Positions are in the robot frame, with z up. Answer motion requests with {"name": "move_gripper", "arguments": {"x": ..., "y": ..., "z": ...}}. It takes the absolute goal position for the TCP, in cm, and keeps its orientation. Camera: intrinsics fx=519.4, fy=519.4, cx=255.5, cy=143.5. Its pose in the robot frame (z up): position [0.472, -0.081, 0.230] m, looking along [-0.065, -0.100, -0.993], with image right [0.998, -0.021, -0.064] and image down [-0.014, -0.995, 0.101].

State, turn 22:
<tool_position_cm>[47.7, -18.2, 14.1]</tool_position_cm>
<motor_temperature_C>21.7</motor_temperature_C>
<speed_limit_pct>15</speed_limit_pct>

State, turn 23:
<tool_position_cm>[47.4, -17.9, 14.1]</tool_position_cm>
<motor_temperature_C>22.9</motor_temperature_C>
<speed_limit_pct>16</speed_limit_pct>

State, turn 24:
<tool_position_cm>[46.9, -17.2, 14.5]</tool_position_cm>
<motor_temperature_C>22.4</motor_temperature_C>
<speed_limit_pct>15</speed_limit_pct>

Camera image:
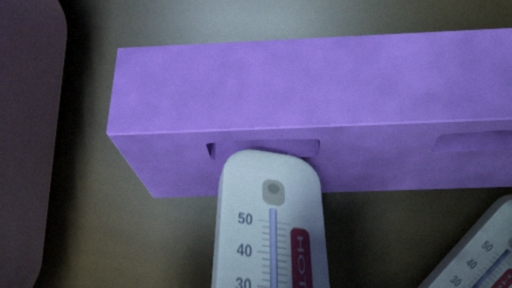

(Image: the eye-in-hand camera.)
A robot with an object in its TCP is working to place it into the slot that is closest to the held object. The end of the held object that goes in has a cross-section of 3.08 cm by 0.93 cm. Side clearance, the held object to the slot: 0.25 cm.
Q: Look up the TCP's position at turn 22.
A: [47.7, -18.2, 14.1]
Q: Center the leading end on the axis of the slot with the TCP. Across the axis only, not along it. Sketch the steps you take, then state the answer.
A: Now at [46.9, -17.2, 14.5]
Move by [-0.2, 0.1, 0.1]
x: 46.9 - 0.2 = 46.7
y: -17.2 + 0.1 = -17.1
z: 14.5 + 0.1 = 14.6
So: {"name": "move_gripper", "arguments": {"x": 46.7, "y": -17.1, "z": 14.6}}
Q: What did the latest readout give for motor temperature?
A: 22.4 C
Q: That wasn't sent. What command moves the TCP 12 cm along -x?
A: {"name": "move_gripper", "arguments": {"x": 34.9, "y": -17.2, "z": 14.5}}
